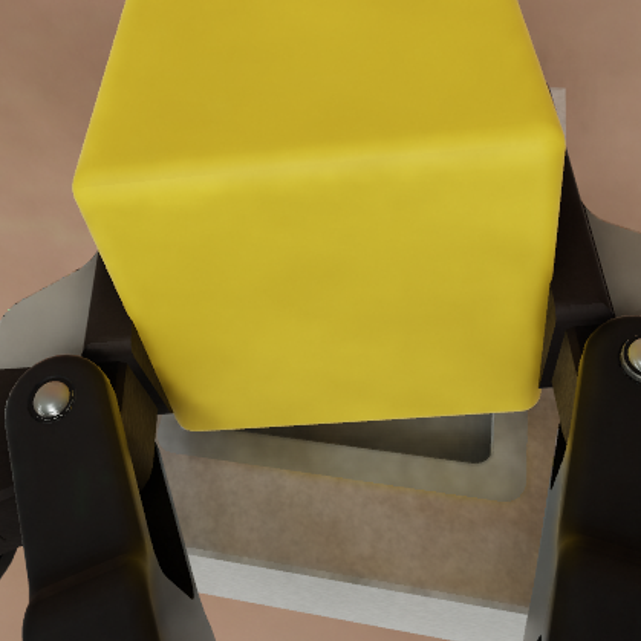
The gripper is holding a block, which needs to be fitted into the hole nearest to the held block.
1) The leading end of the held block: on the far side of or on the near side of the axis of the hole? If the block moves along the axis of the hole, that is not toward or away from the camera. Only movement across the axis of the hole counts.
Near side
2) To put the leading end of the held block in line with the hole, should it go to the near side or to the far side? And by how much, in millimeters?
9 mm to the far side
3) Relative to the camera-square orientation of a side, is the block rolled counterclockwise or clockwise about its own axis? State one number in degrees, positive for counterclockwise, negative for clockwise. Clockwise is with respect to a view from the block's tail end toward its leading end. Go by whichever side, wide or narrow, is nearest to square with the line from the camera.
-5
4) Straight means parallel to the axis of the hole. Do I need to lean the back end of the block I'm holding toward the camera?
Yes.
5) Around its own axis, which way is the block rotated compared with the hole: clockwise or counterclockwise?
Counterclockwise
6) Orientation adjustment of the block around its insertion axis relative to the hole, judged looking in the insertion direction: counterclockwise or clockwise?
clockwise
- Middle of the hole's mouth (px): (355, 307)
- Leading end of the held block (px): (348, 284)
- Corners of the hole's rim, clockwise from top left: (251, 187), (502, 203), (492, 466), (188, 424)
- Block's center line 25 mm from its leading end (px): (331, 172)
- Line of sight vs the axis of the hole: 29°
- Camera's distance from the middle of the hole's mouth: 16.0 cm
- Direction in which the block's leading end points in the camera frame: [0.15, 0.73, 0.67]
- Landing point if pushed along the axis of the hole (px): (361, 350)
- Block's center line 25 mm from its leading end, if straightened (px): (331, 192)
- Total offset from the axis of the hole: 9 mm
